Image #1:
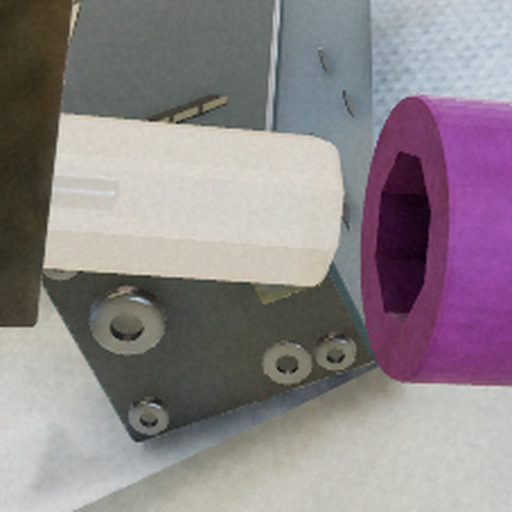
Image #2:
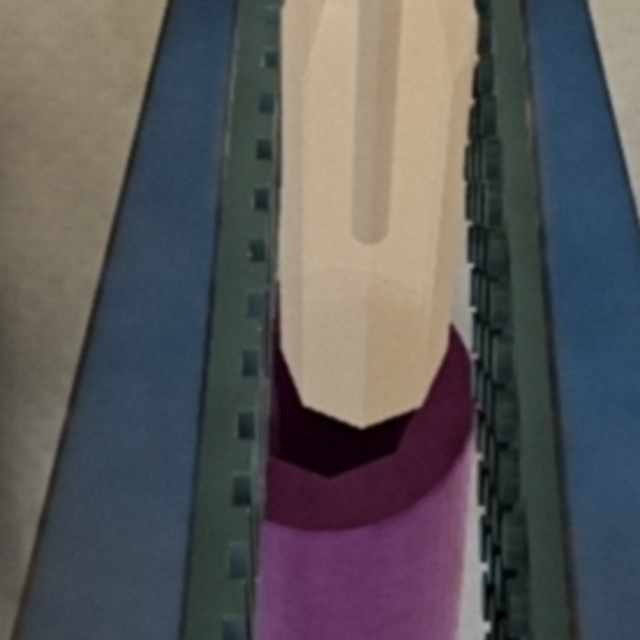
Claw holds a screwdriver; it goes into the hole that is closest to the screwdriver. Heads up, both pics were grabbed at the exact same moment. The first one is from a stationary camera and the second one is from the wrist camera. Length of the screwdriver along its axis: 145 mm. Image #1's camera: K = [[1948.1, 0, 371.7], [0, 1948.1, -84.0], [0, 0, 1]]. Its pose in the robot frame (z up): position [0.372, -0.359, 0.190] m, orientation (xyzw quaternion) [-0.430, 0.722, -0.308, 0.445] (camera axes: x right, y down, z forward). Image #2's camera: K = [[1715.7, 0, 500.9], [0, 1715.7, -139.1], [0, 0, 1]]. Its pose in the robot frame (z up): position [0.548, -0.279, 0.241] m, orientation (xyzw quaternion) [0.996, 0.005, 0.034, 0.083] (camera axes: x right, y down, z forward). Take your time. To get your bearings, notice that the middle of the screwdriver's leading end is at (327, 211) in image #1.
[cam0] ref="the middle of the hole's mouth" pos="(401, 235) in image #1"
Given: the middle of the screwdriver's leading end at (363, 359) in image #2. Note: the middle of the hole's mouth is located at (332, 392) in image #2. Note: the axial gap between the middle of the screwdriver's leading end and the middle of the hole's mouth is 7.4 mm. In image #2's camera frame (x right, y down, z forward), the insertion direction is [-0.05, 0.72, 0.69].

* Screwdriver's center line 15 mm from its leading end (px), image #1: (185, 199)
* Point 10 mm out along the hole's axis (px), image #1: (308, 230)
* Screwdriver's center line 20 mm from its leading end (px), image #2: (369, 243)
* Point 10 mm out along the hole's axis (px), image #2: (330, 340)
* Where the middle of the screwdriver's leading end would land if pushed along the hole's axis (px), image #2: (364, 397)
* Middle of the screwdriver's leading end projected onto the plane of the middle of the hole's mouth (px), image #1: (395, 215)
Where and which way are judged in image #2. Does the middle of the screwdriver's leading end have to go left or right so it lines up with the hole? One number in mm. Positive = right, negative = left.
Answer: -3.2
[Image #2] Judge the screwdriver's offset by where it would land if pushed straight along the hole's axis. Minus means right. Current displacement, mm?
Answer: -3.2 mm
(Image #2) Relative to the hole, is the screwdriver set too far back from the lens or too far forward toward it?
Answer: Too far forward toward the lens, 0.7 mm.
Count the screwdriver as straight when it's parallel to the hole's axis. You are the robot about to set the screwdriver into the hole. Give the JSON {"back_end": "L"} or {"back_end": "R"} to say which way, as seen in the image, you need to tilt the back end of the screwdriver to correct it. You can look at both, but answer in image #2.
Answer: {"back_end": "L"}
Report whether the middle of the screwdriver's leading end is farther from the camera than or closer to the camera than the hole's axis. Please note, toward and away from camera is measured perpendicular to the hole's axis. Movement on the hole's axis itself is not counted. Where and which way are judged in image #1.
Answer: Farther
